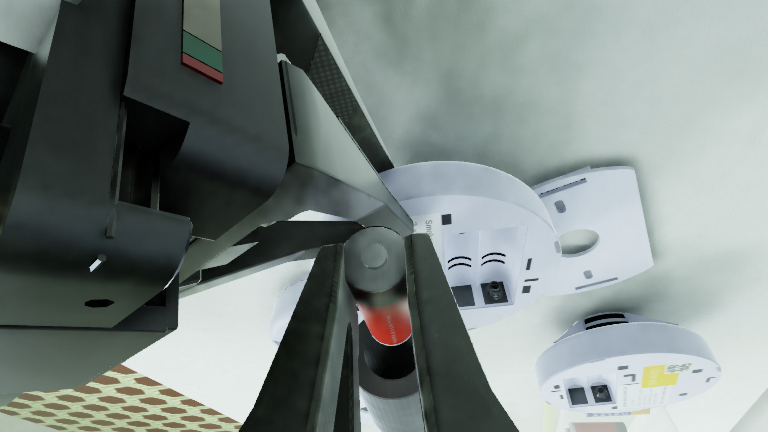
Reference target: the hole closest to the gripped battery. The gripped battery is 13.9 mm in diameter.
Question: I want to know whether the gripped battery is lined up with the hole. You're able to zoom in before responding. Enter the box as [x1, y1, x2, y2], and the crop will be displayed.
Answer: [230, 132, 530, 432]
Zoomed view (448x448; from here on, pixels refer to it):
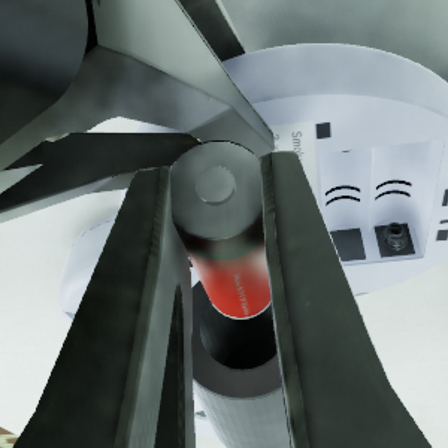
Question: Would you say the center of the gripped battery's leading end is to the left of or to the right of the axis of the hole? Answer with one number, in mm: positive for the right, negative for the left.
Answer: +1.6
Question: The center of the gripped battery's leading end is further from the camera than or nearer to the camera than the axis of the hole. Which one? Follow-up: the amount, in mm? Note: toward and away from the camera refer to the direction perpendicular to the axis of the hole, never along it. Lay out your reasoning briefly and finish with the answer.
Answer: Leading end at (241, 283), hole at (243, 325)
Gap along the axis ≈ 8.4 mm
Pushed straight in, it lands at (245, 302)
Its miss has a component of 20.8 px further from the camera
Scale that way ≈ 4.54 px/mm
Offset = 20.8 / 4.54 = 4.6 mm
So: further, 4.6 mm
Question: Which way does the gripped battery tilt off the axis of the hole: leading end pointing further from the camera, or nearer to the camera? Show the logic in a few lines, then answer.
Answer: If it were straight, the gripped battery would be seen about 28° from end-on
It's seen about 15° from end-on
Its rear end leans 28 - 15 = 13° nearer to the camera, so its leading end points further from the camera
So: further
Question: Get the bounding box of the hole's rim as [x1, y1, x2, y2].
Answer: [200, 284, 287, 369]
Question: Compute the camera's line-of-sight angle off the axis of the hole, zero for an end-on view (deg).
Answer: 25 degrees
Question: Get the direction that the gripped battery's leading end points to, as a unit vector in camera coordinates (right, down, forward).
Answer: [0.08, 0.48, 0.87]
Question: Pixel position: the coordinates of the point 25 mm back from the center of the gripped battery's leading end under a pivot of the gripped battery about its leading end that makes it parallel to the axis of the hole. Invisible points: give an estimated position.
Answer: (224, 213)
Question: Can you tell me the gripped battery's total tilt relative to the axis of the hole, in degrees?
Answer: 14 degrees
